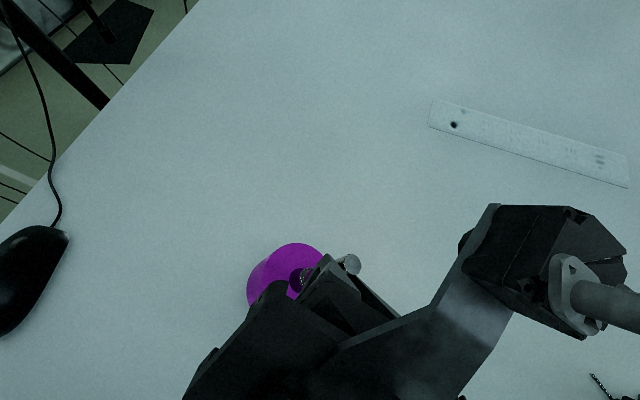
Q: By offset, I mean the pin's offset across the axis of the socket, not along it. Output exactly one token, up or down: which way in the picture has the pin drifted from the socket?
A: down
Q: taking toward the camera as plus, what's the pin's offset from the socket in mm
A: +1.7 mm
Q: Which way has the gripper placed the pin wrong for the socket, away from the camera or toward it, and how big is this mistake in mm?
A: Toward the camera, 1.7 mm.
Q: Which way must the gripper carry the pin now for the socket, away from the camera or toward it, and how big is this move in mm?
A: Away from the camera, 1.7 mm.
